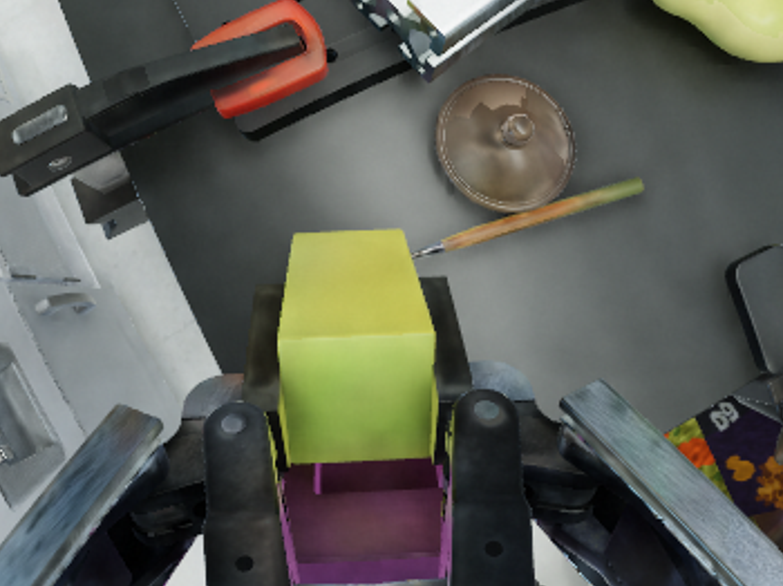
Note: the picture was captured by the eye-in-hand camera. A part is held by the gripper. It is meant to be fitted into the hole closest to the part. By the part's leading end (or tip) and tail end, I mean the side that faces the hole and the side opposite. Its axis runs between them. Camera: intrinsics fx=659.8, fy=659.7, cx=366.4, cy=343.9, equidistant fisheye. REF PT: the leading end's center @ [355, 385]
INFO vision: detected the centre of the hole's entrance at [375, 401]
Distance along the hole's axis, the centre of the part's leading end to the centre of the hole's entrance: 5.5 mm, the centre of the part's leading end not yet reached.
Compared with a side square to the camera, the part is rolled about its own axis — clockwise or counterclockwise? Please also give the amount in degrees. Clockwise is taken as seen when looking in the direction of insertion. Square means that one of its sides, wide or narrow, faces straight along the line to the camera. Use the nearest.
Counterclockwise, 1 deg
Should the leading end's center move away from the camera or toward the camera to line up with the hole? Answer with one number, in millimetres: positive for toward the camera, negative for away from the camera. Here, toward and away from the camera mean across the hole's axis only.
-0.5
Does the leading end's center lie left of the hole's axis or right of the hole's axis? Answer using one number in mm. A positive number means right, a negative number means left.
-4.9
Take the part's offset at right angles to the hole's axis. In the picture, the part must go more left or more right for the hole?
More right
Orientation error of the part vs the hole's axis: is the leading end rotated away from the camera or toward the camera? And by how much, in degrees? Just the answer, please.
Toward, 6 deg
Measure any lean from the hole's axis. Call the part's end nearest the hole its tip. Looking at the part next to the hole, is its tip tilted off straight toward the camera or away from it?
Its tip is tilted off toward the camera.
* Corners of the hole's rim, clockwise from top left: [317, 335], [421, 331], [452, 486], [314, 494]
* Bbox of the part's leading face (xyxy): [290, 326, 431, 466]
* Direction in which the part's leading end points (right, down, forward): [0.02, 0.88, 0.48]
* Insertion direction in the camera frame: [0.02, 0.82, 0.57]
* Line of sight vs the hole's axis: 50 deg
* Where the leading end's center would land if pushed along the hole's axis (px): [356, 402]
